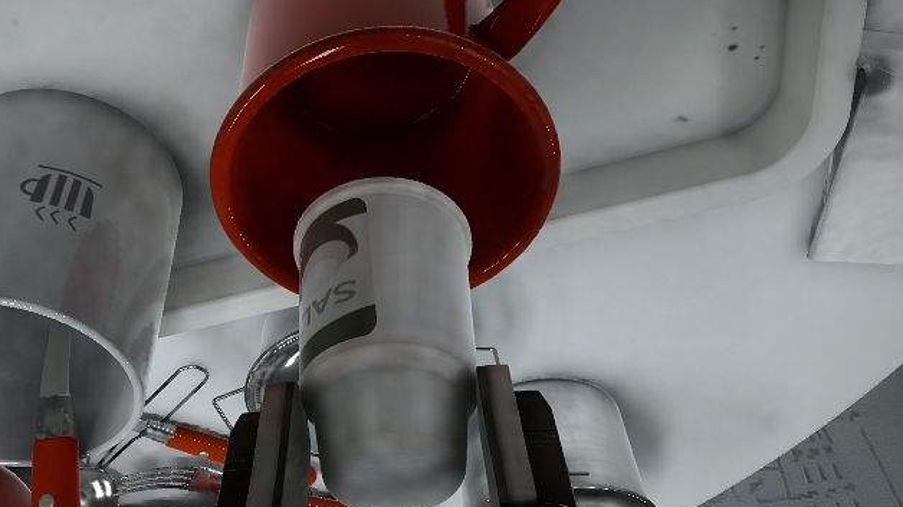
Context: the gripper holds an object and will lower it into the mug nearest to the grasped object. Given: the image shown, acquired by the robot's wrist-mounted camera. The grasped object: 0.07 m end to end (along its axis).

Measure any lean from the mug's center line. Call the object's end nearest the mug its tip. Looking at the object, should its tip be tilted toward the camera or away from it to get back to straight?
away

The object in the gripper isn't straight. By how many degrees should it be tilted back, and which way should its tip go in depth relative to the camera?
2°, tip away from the camera

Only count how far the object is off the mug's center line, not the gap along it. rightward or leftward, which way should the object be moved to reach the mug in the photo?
rightward

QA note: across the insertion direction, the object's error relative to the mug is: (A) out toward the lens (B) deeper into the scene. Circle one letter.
B

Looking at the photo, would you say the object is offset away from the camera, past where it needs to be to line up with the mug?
Yes

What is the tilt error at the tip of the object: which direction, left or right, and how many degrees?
Right, 2°

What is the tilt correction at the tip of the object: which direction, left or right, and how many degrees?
Left, 2°
